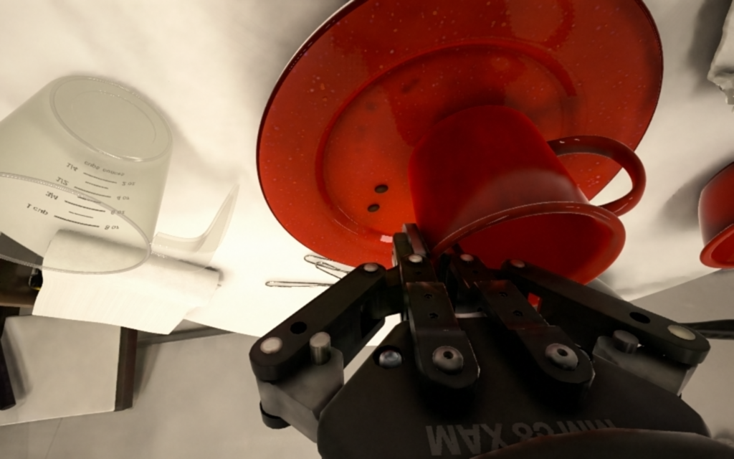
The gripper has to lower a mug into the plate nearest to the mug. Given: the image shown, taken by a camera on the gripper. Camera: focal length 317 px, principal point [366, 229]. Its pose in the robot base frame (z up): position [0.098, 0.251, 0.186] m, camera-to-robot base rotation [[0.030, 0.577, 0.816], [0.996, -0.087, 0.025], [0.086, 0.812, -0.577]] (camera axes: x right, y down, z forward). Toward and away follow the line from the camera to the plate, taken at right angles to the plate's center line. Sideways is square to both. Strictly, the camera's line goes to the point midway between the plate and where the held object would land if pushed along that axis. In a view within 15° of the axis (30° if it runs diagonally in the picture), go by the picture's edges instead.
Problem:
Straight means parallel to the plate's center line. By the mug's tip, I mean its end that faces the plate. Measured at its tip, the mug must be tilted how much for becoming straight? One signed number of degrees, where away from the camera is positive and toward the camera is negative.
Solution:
-4.2°
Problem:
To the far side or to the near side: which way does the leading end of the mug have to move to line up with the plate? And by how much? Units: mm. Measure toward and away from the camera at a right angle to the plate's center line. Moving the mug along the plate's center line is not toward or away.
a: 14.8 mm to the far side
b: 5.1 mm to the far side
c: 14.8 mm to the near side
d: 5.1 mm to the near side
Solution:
a
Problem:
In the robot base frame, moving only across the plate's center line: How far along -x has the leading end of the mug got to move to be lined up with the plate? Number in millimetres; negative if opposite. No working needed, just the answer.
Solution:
-19.8
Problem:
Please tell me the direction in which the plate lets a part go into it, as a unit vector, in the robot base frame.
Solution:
[0.00, 0.00, -1.00]
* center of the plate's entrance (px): [448, 174]
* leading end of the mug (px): [469, 162]
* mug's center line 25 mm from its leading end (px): [481, 190]
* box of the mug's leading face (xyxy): [407, 104, 535, 205]
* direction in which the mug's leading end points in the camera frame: [-0.05, -0.77, 0.63]
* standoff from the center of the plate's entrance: 10.5 mm
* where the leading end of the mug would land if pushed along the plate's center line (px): [465, 151]
